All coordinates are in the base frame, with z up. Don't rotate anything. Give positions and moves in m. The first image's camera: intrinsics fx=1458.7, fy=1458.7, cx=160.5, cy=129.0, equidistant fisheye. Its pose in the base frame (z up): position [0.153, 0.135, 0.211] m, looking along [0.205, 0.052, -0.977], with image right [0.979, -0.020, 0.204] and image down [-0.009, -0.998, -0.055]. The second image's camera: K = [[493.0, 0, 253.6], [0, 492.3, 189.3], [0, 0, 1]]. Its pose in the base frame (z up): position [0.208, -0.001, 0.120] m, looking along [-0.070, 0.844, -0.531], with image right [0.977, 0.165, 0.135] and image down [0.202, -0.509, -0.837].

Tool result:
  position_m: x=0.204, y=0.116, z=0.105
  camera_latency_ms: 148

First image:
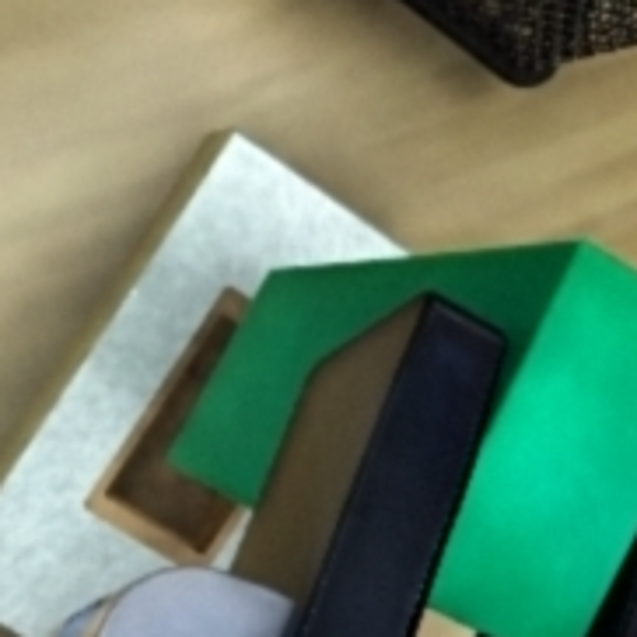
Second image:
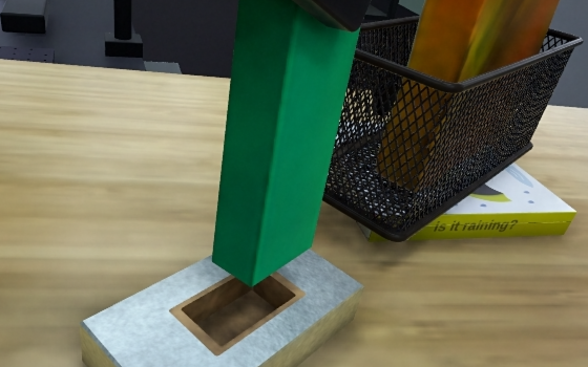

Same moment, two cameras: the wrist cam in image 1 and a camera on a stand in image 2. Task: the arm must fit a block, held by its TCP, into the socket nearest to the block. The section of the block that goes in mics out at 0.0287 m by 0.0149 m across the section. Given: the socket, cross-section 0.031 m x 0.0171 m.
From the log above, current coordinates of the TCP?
x=0.204, y=0.116, z=0.105

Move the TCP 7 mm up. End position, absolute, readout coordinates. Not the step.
x=0.204, y=0.116, z=0.112
